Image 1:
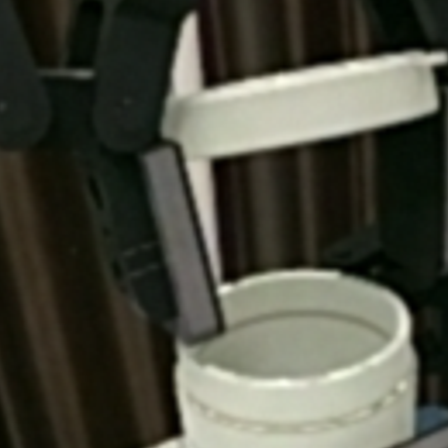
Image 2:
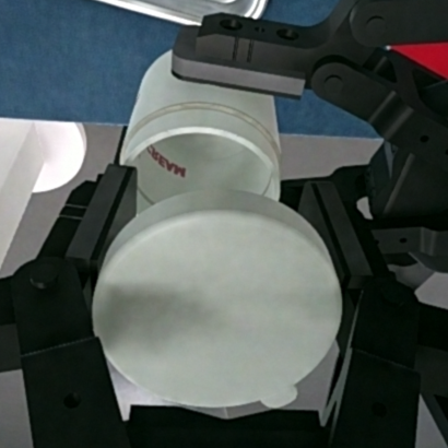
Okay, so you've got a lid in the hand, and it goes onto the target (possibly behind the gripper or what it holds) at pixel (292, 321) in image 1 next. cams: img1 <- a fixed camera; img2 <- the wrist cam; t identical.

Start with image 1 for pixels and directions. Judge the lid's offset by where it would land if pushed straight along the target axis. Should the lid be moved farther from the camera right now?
No
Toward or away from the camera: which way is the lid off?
Away from the camera
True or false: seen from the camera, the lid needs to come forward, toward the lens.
True
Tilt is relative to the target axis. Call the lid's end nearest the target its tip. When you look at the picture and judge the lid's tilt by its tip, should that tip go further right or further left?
The tip should go further left.
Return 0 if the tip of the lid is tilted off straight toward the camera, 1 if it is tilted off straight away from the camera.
0
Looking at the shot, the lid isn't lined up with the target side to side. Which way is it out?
Right
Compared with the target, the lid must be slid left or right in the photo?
Left
